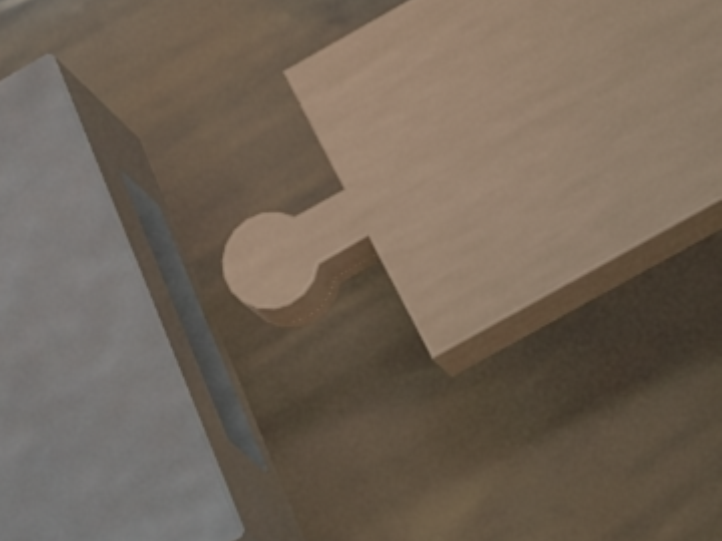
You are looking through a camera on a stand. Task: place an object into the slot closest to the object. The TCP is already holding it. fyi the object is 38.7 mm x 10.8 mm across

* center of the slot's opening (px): (192,318)
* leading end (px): (238,293)
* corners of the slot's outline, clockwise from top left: (117,166), (158,205), (269,474), (228,439)
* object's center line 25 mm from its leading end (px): (427,188)
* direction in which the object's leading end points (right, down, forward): [-0.86, 0.49, 0.14]
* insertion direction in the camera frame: [-0.85, 0.49, 0.20]
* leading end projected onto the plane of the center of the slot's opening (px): (187,322)
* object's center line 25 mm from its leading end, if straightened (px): (426,188)
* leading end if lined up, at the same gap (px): (243,289)
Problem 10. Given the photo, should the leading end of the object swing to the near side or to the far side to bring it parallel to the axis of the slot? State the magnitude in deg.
3 deg to the far side
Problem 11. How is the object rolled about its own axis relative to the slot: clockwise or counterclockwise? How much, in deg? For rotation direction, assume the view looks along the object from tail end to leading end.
13 deg counterclockwise
